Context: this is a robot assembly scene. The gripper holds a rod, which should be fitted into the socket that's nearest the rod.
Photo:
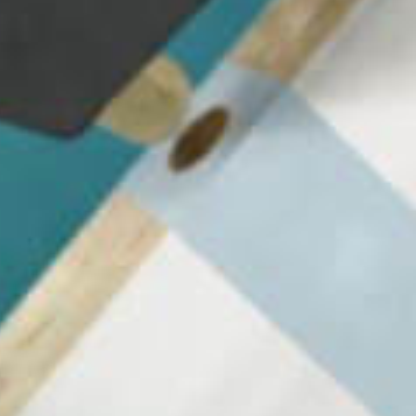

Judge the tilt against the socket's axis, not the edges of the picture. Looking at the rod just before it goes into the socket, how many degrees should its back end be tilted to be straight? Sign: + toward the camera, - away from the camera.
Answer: -6°
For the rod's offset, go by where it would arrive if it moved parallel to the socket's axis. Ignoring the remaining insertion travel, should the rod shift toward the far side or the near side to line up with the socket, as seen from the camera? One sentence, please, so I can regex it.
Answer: It should shift toward the far side.
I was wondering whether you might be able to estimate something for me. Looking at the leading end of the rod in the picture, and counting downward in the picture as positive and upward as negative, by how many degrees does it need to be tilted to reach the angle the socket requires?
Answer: +10°
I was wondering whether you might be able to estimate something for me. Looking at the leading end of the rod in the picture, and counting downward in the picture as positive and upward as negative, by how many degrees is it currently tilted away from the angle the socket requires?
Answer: -10°
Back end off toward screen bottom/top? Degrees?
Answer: Toward screen bottom, 10°
